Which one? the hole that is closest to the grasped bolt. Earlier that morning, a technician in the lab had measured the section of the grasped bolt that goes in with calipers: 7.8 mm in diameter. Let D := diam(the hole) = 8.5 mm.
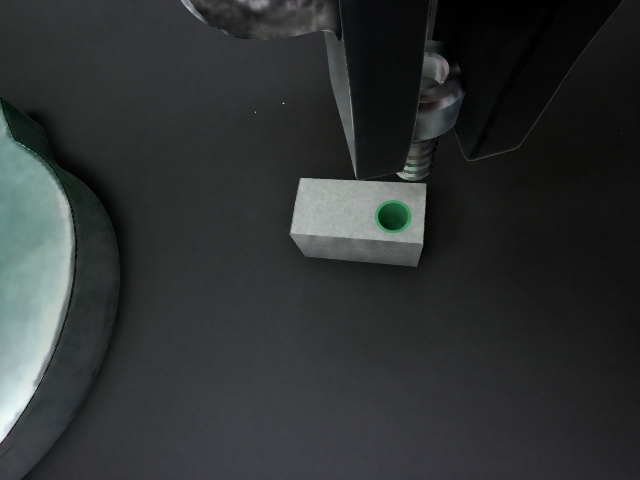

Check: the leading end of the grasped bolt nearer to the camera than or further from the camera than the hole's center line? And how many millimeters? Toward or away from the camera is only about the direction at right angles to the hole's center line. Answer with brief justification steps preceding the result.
Leading end at (412, 163), hole at (392, 216)
Gap along the axis ≈ 31.2 mm
Pushed straight in, it lands at (405, 222)
Its miss has a component of 5.2 px nearer to the camera
Scale that way ≈ 3.23 px/mm
Offset = 5.2 / 3.23 = 1.6 mm
=> Nearer, 1.6 mm
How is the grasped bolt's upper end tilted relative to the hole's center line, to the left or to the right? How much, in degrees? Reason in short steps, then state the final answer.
Leading end at (412, 163)
20 mm back along its center line: (421, 92)
If it were straight, that would be at (422, 92)
The difference has a component of 0.9 px to the left
At about 6.85 px/mm, that's 0.9 / 6.85 = 0.1 mm
Its upper end leans asin(0.1 / 20) = 0° that way
=> 0°
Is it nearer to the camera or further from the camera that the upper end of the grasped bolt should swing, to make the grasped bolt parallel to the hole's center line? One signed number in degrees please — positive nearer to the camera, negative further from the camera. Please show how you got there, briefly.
If it were straight, the grasped bolt would be seen about 32° from end-on
It's seen about 32° from end-on
Its upper end leans 32 - 32 = 0°
=> 0
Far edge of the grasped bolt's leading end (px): (414, 146)
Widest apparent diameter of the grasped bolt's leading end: 40 px
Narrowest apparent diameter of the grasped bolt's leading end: 34 px
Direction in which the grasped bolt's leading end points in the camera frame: [0.18, 0.34, 0.92]
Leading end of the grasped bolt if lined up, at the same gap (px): (395, 156)
